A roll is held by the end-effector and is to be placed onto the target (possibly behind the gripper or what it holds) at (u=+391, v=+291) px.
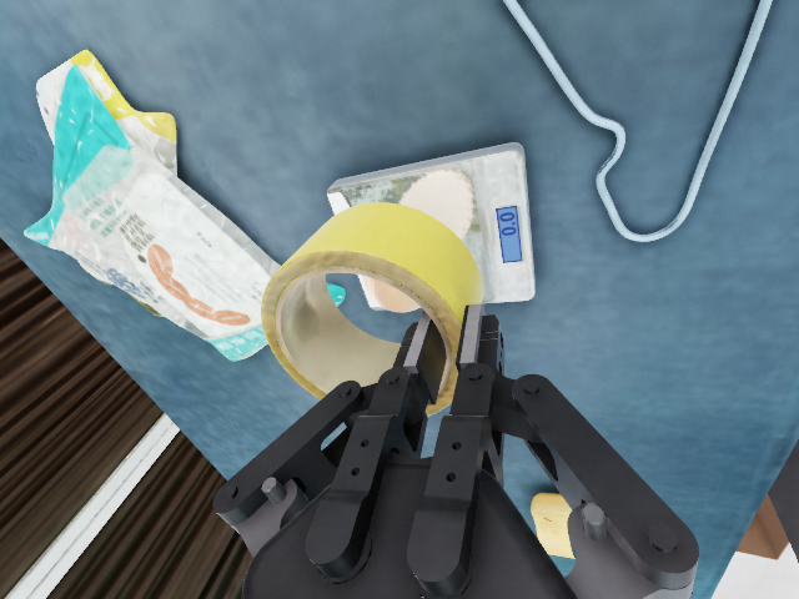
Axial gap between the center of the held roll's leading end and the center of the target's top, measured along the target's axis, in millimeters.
4 mm

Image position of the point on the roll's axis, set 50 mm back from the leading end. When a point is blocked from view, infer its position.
[361, 345]

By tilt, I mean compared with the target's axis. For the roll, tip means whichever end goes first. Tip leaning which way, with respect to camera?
Away from the camera.

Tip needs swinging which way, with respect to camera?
Toward the camera.

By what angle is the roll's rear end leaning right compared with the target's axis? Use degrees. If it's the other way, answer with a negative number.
-2

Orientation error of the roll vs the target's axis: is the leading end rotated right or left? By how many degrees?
Right, 2 degrees

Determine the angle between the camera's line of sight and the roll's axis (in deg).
37 degrees

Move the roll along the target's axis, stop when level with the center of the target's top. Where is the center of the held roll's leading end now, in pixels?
[393, 283]

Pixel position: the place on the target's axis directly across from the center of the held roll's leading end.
[389, 295]

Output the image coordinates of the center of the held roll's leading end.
[391, 288]

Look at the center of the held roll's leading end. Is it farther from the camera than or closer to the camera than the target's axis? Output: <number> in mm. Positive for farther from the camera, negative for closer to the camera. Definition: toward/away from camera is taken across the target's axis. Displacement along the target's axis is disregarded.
-6

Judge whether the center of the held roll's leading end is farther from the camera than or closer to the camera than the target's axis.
Closer

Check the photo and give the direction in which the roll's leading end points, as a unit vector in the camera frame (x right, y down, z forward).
[0.27, -0.56, 0.79]
